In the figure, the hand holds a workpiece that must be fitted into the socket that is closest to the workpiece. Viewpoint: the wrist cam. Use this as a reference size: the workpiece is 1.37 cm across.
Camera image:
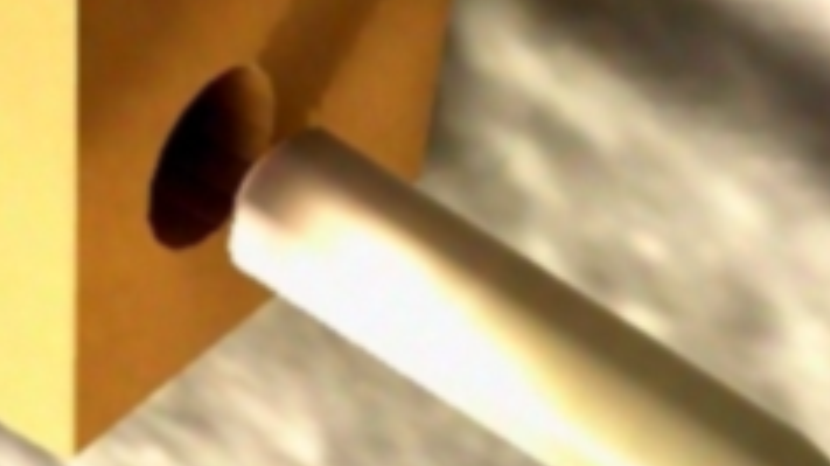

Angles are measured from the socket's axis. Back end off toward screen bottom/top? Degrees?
Toward screen bottom, 4°
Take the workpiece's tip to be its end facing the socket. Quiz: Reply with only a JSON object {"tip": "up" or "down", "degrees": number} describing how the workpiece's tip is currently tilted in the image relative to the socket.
{"tip": "up", "degrees": 4}
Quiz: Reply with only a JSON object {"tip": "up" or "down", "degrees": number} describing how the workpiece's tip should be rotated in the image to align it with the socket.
{"tip": "down", "degrees": 4}
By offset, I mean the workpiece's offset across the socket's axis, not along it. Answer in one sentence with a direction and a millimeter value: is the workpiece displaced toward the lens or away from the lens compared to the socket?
It is displaced 4.1 mm away from the lens.
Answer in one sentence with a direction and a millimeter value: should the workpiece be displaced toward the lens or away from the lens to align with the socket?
It should be displaced 4.1 mm toward the lens.
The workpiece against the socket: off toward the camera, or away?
away
